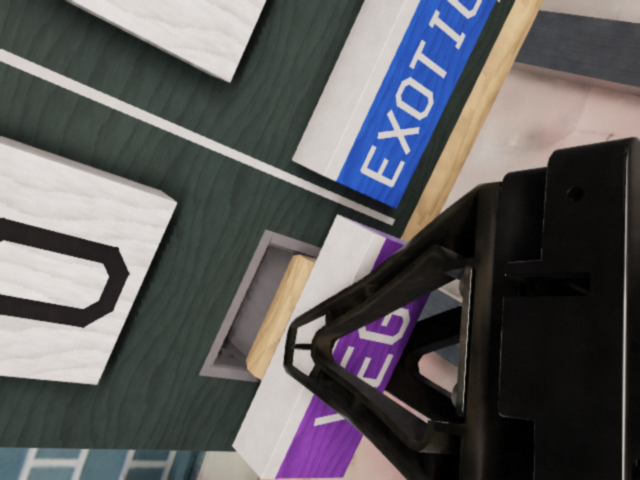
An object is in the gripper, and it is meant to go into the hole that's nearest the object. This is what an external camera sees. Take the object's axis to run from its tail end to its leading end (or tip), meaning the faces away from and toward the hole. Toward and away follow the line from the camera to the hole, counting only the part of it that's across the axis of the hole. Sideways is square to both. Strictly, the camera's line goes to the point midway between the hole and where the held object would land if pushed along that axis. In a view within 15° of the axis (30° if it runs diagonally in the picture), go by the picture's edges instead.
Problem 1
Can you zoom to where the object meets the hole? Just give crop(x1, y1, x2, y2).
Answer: crop(230, 190, 470, 430)
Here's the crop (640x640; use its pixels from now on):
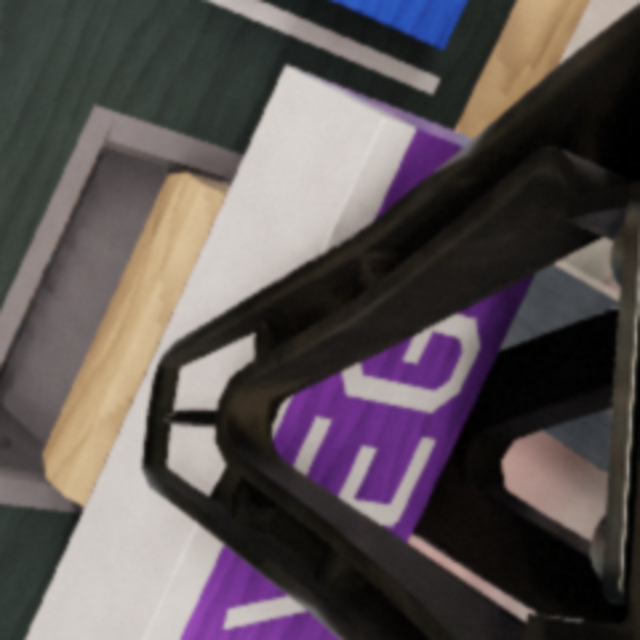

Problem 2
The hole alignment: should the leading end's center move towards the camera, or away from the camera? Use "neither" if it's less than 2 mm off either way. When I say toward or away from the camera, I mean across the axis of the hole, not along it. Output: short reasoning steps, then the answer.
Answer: Leading end at (150, 324), hole at (94, 321)
Gap along the axis ≈ 2.2 mm
Pushed straight in, it lands at (140, 317)
Its miss has a component of 33.2 px away from the camera
Scale that way ≈ 5.83 px/mm
Offset = 33.2 / 5.83 = 5.7 mm
Final answer: towards

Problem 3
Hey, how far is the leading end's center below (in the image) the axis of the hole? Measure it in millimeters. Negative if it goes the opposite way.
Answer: -3.9

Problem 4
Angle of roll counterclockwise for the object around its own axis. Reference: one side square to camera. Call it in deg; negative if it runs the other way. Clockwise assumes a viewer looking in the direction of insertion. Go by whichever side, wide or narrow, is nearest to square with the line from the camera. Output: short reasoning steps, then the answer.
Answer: Across its leading end, its midline runs from (86, 464) to (214, 182)
Square to the camera, that would run from (54, 452) to (244, 199)
So it's rolled about 18° counterclockwise
Final answer: 18

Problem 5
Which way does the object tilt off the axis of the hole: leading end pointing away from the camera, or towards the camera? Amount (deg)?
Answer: 1 deg away

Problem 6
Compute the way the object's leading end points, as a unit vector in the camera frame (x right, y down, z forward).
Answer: [-0.60, -0.35, 0.72]

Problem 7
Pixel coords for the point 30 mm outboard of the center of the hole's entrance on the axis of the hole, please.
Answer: (245, 444)
